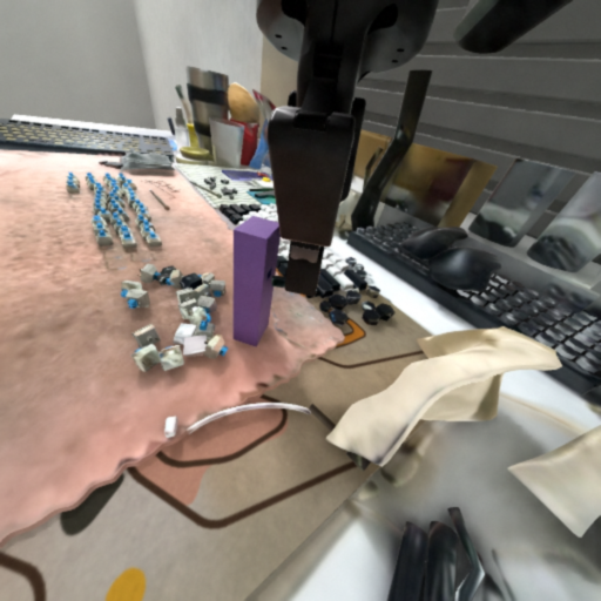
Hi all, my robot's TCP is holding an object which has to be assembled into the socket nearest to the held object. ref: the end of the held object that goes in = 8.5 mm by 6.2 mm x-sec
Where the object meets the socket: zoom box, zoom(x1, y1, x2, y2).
zoom(200, 220, 320, 340)
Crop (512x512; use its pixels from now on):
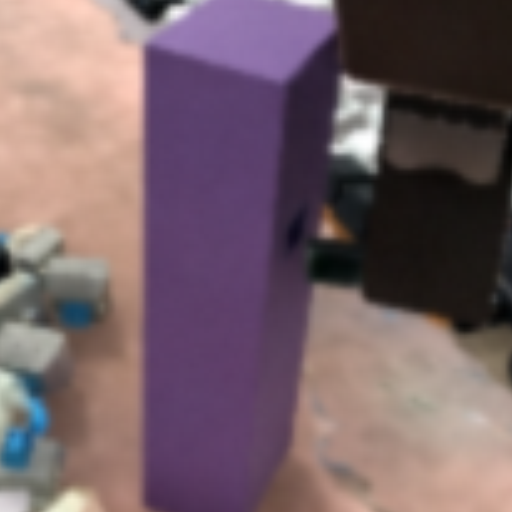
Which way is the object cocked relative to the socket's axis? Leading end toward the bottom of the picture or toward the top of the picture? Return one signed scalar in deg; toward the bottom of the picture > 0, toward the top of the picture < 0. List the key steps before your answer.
Leading end at (302, 255)
10 mm back along its center line: (357, 264)
If it were straight, that would be at (356, 271)
The difference has a component of 6.8 px toward the top of the picture
At about 5.77 px/mm, that's 6.8 / 5.77 = 1.2 mm
Its rear end leans asin(1.2 / 10) = 7° that way, so its leading end points toward the bottom of the picture
Final answer: 7
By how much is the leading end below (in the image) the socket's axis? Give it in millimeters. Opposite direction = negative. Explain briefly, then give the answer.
Leading end at (302, 255), socket at (296, 230)
Gap along the axis ≈ 1.6 mm
Pushed straight in, it lands at (293, 253)
Its miss has a component of 22.0 px toward the bottom of the picture
Scale that way ≈ 5.79 px/mm
Offset = 22.0 / 5.79 = 3.8 mm
Final answer: 3.8
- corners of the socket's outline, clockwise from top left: (308, 199), (303, 235), (284, 262), (288, 226)
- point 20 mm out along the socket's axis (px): (407, 263)
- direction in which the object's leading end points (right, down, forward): [-0.98, -0.17, 0.12]
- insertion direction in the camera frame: [-0.95, -0.29, 0.08]
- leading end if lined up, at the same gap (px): (305, 233)
